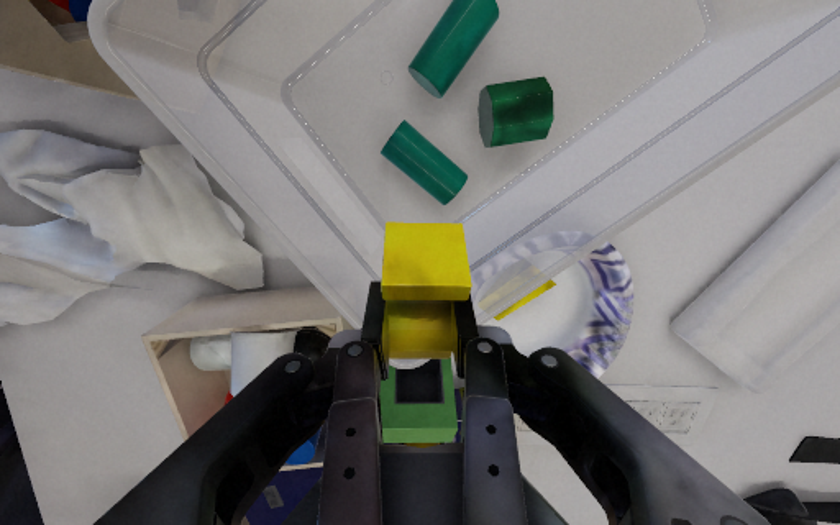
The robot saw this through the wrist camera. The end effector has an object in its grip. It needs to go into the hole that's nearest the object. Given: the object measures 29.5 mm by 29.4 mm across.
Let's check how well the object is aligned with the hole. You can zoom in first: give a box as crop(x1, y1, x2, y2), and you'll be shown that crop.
crop(250, 160, 600, 510)
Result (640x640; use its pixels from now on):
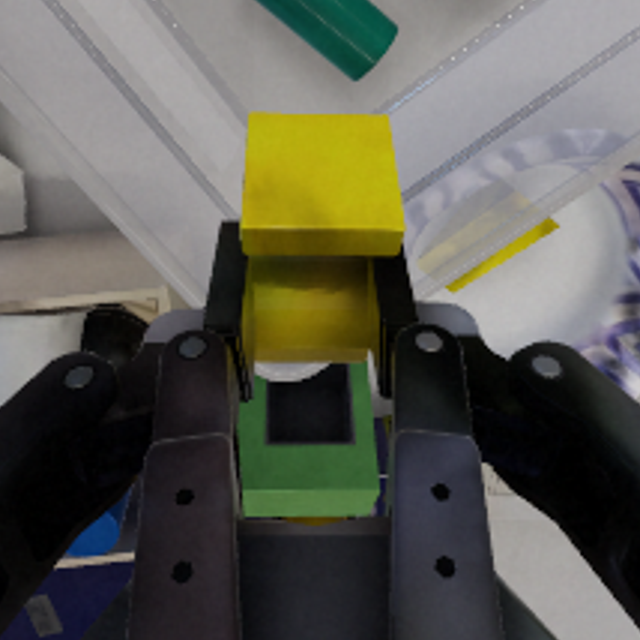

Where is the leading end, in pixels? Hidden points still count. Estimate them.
(308, 310)

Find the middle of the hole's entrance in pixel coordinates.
(309, 399)

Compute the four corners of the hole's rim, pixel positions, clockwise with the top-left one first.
(270, 361), (346, 362), (352, 441), (268, 442)

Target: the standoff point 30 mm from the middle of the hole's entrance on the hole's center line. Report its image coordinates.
(314, 363)

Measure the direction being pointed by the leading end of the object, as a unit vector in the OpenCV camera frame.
[-0.05, 0.63, 0.77]

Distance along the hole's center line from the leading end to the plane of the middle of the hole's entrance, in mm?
Unclear from this far: roughly 63 to 87 mm. A closer look would help.

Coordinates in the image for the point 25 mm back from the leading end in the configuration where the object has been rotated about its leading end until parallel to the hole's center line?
(313, 254)

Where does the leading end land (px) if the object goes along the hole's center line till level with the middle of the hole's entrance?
(296, 423)

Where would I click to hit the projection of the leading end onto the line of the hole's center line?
(325, 282)

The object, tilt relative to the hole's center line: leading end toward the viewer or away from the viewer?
Away

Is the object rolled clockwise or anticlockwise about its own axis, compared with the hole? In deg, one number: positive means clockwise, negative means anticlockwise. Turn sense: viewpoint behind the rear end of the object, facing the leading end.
0

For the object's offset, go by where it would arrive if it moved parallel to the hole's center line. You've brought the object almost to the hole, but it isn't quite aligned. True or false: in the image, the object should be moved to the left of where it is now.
False

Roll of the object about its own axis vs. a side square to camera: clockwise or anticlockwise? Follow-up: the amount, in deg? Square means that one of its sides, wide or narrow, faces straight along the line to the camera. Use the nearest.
6° anticlockwise

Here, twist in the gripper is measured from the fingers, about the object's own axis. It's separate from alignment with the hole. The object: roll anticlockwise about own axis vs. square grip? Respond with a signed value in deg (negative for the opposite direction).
0

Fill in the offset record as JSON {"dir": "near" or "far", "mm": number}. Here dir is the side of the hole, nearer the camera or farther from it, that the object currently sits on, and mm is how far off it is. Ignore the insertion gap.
{"dir": "near", "mm": 9.5}

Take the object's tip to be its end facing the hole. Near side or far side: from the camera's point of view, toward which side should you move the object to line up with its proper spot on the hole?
Far side
